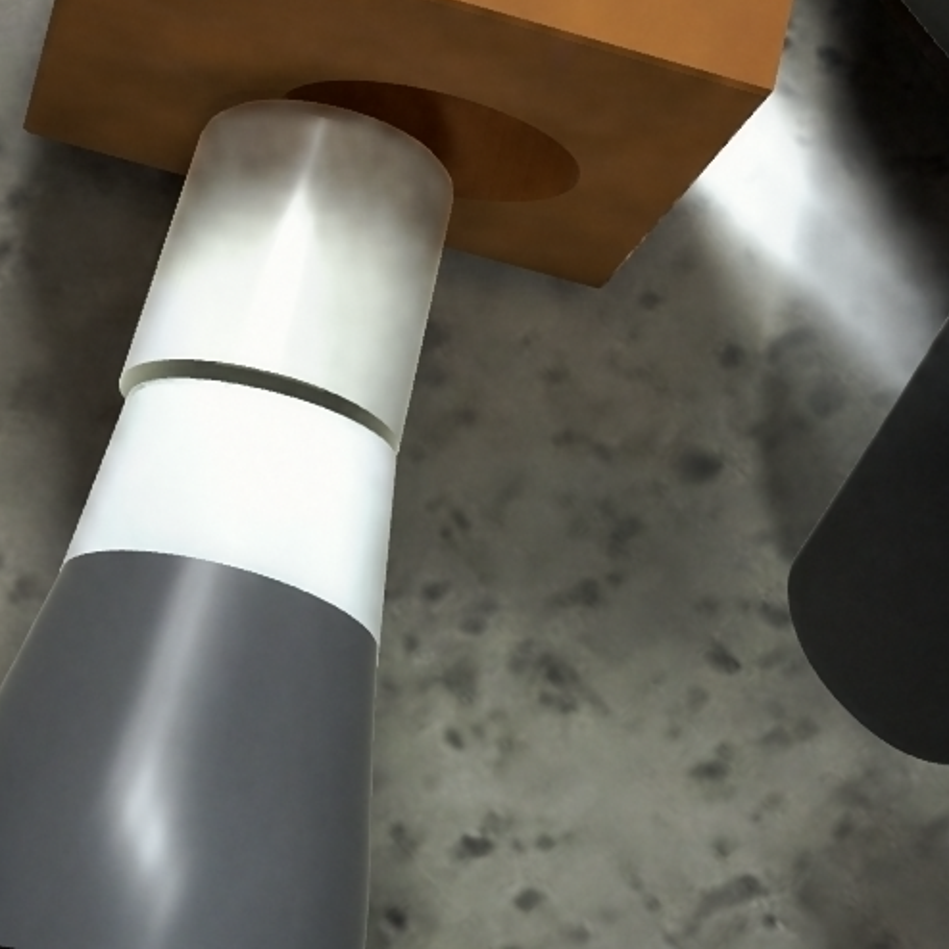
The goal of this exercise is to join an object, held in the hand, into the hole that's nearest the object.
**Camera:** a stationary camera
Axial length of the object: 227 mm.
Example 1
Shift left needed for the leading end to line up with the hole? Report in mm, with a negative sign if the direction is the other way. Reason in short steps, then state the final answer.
Leading end at (331, 149), hole at (429, 142)
Gap along the axis ≈ 3.4 mm
Pushed straight in, it lands at (338, 123)
Its miss has a component of 92.9 px left
Scale that way ≈ 8.33 px/mm
Offset = 92.9 / 8.33 = 11.2 mm
Answer: -11.2
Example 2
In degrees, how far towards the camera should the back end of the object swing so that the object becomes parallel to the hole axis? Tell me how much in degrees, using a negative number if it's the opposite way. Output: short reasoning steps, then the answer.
If it were straight, the object would be seen about 71° from end-on
It's seen about 67° from end-on
Its back end leans 71 - 67 = 4° closer to the camera, so its leading end points farther from the camera
Answer: -4
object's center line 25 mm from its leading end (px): (284, 338)
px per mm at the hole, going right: 8.3
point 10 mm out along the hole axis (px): (410, 219)
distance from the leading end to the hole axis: 11.2 mm
